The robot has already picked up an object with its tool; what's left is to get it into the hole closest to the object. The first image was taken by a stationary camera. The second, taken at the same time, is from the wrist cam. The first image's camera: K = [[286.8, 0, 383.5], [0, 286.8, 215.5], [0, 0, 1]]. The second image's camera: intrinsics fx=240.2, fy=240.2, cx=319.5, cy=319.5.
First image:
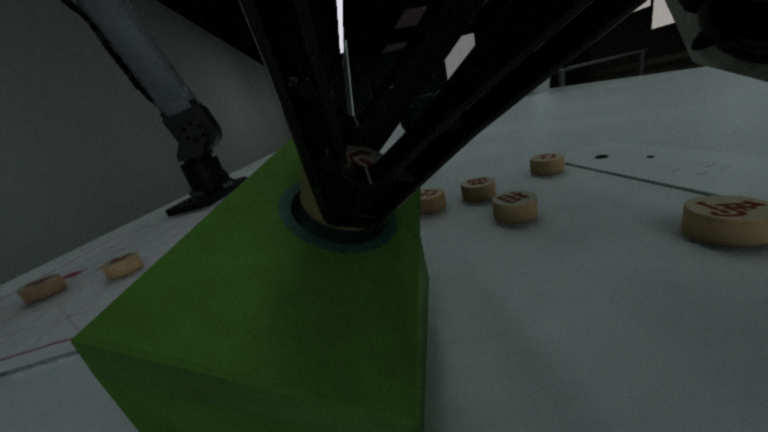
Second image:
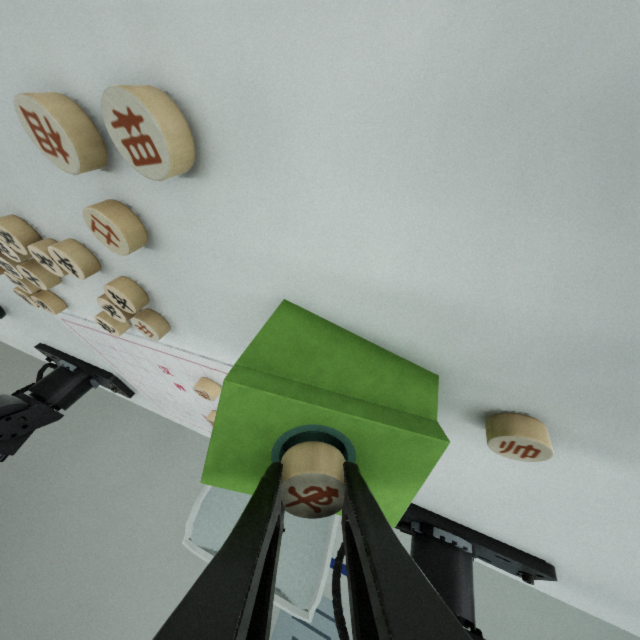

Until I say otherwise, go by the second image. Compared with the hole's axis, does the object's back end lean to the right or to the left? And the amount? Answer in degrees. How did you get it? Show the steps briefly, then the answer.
Leading end at [313, 463]
10 mm back along its center line: [312, 490]
If it were straight, that would be at [312, 488]
The difference has a component of 0.4 px to the right
At about 2.9 px/mm, that's 0.4 / 2.9 = 0.1 mm
Its back end leans asin(0.1 / 10) = 1° that way, so its leading end points to the left
Answer: right, 1°

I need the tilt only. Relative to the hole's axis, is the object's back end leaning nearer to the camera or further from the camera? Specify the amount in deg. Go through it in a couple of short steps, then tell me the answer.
If it were straight, the object would be seen about 50° from end-on
It's seen about 54° from end-on
Its back end leans 54 - 50 = 4° further from the camera, so its leading end points nearer to the camera
Answer: further, 4°
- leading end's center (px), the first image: [346, 202]
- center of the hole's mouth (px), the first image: [340, 210]
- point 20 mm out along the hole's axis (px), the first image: [355, 146]
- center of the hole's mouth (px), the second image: [313, 458]
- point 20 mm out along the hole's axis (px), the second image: [311, 513]
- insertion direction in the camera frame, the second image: [0.01, -0.33, 0.94]
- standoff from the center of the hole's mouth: 2.8 mm
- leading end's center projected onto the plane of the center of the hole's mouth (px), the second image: [313, 456]
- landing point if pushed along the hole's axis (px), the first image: [344, 210]
